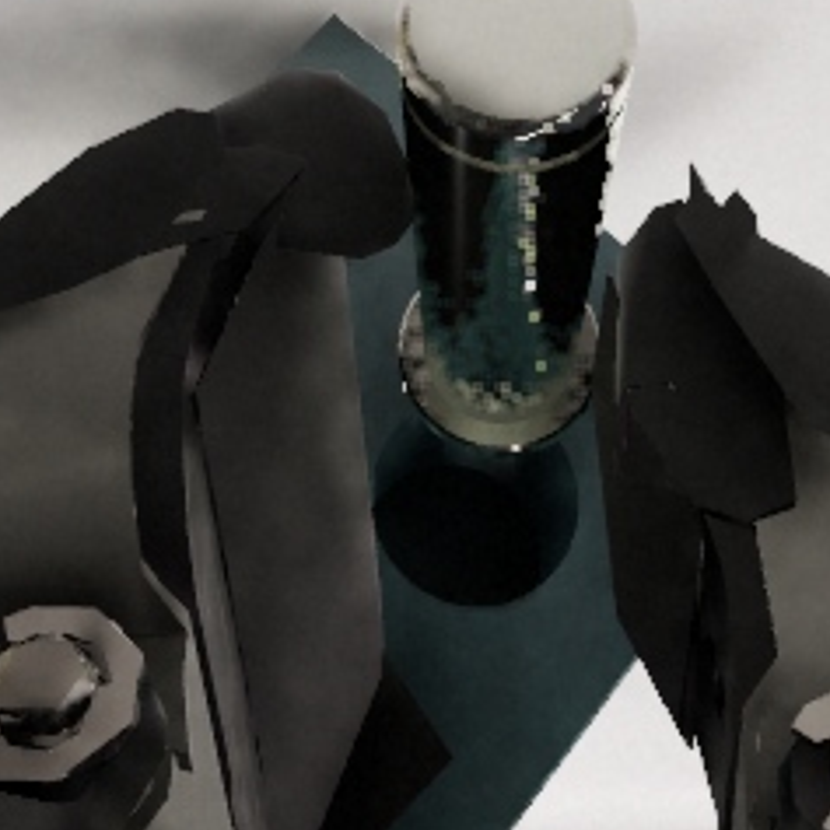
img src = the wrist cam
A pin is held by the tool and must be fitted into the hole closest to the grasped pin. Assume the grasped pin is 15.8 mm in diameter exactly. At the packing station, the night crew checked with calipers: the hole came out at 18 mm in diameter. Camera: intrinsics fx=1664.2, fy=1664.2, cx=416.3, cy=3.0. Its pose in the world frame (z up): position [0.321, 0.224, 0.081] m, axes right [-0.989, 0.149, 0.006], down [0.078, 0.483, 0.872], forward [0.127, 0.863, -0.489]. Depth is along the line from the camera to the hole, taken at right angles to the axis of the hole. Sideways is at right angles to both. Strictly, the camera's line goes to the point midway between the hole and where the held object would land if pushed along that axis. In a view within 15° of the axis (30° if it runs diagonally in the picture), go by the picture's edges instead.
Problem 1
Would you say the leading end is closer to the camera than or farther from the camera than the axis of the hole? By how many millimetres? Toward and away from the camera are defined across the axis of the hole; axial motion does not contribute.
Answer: Farther, 6.5 mm

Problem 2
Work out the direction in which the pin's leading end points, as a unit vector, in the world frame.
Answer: [0.12, 0.99, -0.02]

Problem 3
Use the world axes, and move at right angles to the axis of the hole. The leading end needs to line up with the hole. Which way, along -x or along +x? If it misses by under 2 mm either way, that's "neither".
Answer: neither

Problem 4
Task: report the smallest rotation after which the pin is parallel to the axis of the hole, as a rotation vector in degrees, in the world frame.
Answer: [1, 0, -6]

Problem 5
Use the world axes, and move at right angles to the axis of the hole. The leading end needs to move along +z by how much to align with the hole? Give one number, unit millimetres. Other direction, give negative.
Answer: 6.9

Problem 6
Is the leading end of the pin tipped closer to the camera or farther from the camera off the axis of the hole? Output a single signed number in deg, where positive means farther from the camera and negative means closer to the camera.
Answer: 3
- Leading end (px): (499, 358)
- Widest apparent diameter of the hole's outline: 215 px
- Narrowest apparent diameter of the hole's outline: 205 px
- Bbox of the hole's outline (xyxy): [371, 394, 578, 606]
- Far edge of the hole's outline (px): (512, 402)
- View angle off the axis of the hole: 14°
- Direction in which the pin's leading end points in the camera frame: [0.03, 0.47, 0.88]
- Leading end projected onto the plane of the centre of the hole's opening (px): (477, 417)
